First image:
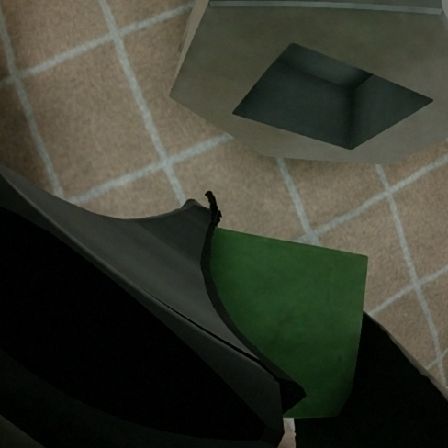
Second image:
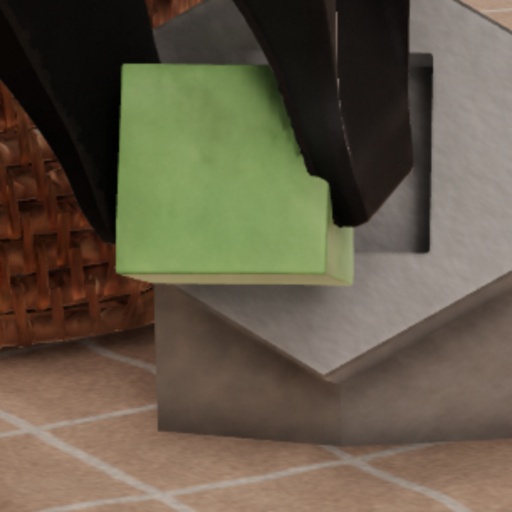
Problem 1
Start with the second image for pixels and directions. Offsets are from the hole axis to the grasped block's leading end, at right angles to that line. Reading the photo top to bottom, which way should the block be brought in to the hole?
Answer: Toward the top

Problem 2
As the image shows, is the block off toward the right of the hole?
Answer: No

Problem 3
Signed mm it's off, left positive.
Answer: 8.4 mm

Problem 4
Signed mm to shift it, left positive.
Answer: -8.4 mm
